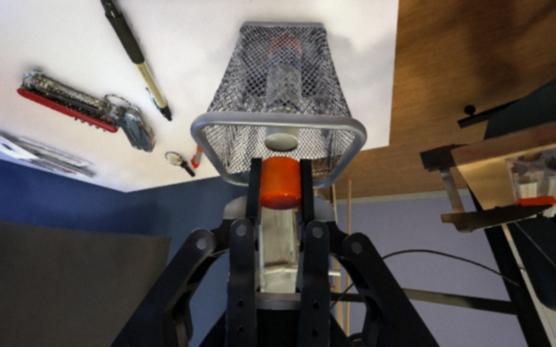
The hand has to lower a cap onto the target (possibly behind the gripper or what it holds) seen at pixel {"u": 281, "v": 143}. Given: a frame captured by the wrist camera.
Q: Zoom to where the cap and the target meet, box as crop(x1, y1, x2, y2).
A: crop(220, 120, 330, 230)
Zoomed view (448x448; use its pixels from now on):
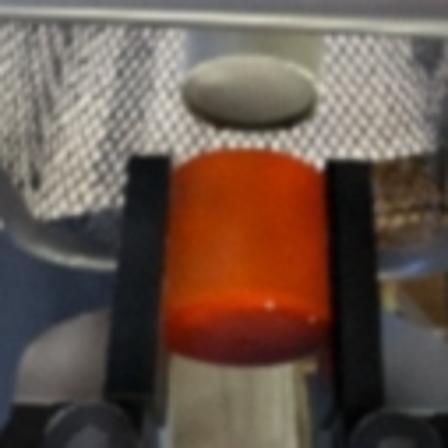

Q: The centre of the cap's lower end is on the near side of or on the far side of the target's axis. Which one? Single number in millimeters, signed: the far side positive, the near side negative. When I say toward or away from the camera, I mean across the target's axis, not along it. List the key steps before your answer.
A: Leading end at (246, 194), target at (250, 98)
Gap along the axis ≈ 15.4 mm
Pushed straight on, it lands at (249, 112)
Its miss has a component of 13.4 px to the far side
Scale that way ≈ 3.22 px/mm
Offset = 13.4 / 3.22 = 4.2 mm
So: 4.2

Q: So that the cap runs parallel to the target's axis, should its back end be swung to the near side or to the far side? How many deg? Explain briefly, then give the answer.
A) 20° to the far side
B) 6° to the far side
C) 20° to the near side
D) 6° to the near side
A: If it were straight, the cap would be seen about 65° from end-on
It's seen about 59° from end-on
Its back end leans 65 - 59 = 6° to the near side, so its leading end points to the far side
So: B
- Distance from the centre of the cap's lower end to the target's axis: 4.2 mm
